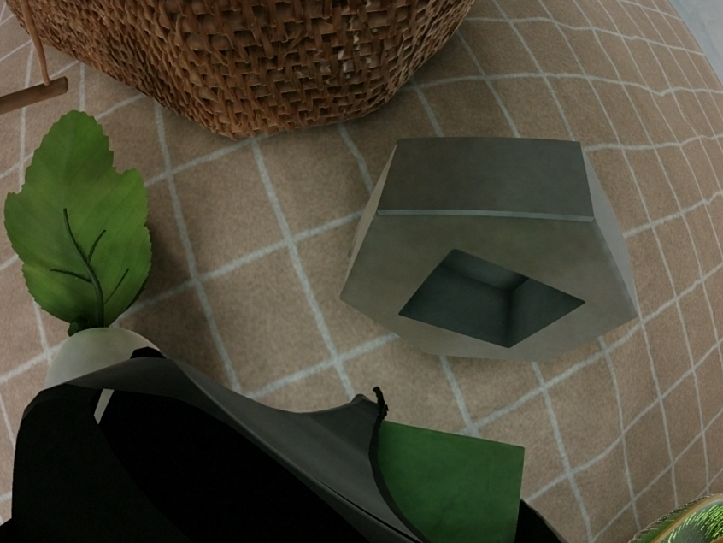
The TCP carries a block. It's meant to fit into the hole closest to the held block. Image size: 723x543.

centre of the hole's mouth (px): [486, 308]
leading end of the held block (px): [424, 437]
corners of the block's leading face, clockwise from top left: [341, 429], [369, 411], [526, 443], [458, 453]
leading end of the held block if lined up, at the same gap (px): [473, 440]
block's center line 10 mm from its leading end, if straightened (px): [417, 479]

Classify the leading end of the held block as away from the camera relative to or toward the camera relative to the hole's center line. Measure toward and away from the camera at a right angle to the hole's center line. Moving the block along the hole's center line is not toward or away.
away

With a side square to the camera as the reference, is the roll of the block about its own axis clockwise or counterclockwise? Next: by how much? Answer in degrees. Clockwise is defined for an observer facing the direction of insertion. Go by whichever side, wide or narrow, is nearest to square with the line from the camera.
20° clockwise
